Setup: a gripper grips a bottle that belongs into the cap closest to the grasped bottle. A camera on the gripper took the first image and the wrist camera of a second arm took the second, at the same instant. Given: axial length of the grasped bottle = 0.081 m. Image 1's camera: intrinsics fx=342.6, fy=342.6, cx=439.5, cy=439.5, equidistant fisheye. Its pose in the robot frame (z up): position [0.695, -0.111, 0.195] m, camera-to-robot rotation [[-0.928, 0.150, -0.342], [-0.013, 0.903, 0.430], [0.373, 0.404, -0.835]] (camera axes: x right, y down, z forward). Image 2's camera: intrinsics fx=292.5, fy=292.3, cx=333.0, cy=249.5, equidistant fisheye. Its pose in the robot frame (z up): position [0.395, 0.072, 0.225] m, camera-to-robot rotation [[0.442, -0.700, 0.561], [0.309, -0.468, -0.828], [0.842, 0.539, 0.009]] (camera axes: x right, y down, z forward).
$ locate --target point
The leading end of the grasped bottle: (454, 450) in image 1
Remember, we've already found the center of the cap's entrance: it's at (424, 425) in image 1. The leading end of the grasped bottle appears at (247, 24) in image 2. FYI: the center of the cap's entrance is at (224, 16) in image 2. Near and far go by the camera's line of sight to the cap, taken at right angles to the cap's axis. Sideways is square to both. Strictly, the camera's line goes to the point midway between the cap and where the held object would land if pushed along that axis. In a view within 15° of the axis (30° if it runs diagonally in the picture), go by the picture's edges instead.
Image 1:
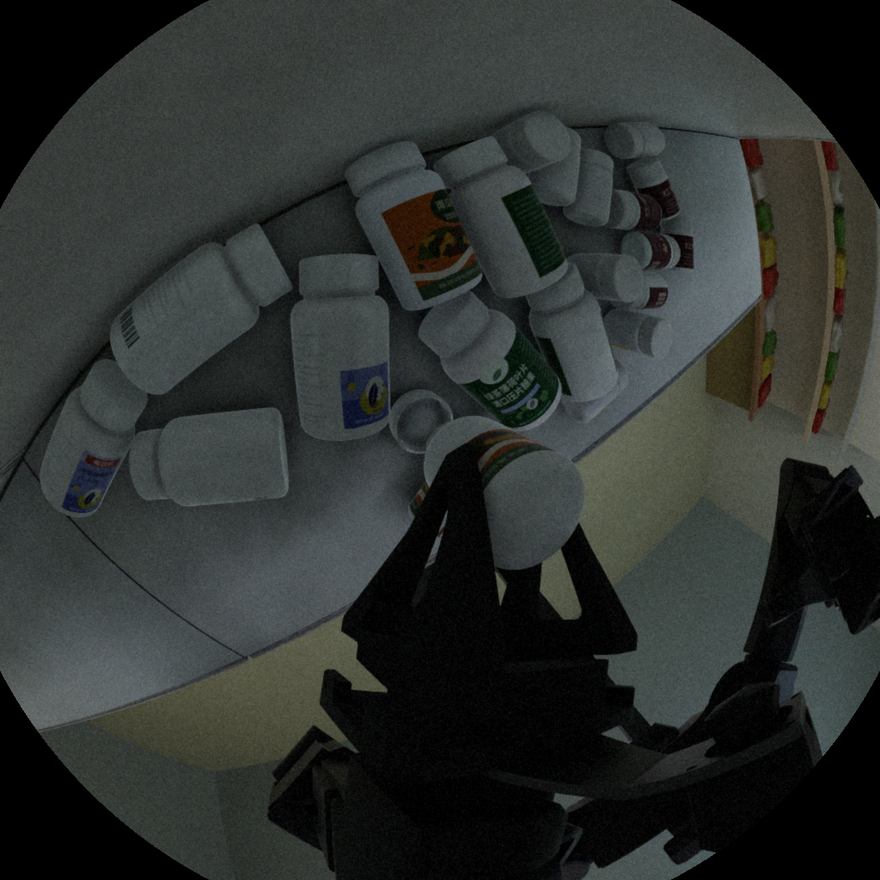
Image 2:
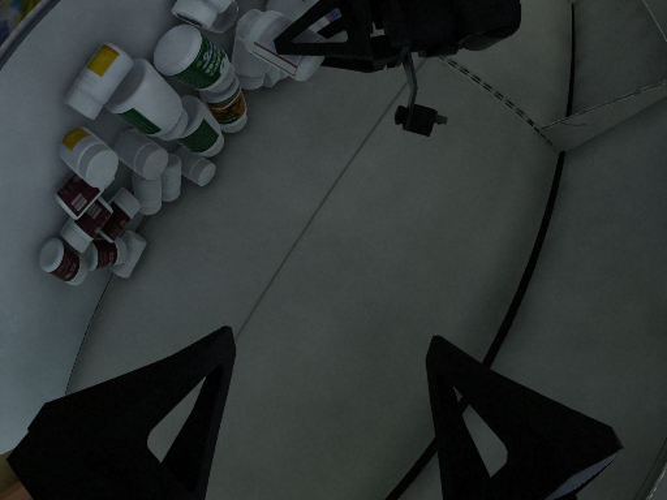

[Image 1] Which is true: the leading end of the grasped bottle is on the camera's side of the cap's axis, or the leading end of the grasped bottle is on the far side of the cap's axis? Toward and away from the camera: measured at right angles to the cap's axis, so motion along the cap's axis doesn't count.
Far side
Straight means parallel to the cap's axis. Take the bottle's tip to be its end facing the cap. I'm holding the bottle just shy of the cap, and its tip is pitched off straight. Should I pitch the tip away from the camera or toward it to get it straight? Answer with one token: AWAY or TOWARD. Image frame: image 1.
TOWARD
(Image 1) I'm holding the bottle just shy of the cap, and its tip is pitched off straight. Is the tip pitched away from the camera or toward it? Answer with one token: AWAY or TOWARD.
AWAY
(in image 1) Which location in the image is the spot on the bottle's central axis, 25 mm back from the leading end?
(473, 465)
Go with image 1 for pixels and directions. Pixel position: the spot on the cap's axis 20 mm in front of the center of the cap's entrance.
(436, 438)
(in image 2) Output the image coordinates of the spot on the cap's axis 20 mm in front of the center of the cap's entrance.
(239, 20)
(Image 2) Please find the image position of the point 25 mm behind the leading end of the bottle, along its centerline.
(267, 34)
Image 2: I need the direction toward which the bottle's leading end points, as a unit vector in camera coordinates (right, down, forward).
[-0.81, -0.57, -0.16]
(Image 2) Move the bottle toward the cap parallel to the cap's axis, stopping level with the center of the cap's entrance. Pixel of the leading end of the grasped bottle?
(221, 15)
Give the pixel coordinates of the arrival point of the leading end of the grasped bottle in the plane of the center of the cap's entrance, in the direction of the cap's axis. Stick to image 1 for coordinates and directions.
(431, 426)
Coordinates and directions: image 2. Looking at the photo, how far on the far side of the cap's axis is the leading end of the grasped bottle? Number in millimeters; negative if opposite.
-4.8
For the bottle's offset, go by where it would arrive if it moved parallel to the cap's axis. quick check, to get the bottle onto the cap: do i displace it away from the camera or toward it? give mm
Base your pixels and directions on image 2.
away from the camera, 4.8 mm
